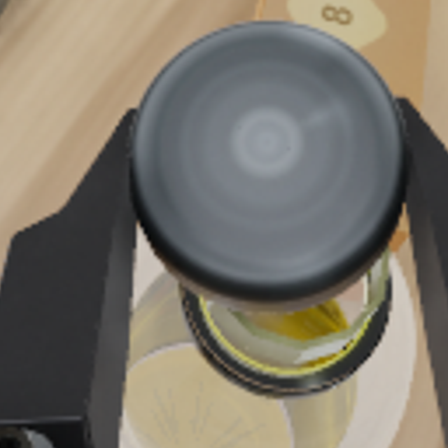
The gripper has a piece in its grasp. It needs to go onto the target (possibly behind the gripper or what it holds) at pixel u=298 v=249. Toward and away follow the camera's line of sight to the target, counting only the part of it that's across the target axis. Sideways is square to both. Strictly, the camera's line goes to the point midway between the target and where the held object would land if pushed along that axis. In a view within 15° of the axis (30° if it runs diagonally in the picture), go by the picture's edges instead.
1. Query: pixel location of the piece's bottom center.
(268, 170)
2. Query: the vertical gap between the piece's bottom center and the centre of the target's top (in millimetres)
42.5
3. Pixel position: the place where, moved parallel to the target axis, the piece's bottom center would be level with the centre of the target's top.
(231, 263)
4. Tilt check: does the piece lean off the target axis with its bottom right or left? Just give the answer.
right
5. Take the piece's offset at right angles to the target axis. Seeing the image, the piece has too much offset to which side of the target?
The left
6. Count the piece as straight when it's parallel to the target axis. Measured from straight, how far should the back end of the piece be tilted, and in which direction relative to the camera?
10°, away from the camera
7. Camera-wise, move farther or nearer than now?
Farther
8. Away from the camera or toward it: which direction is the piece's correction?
Away from the camera.
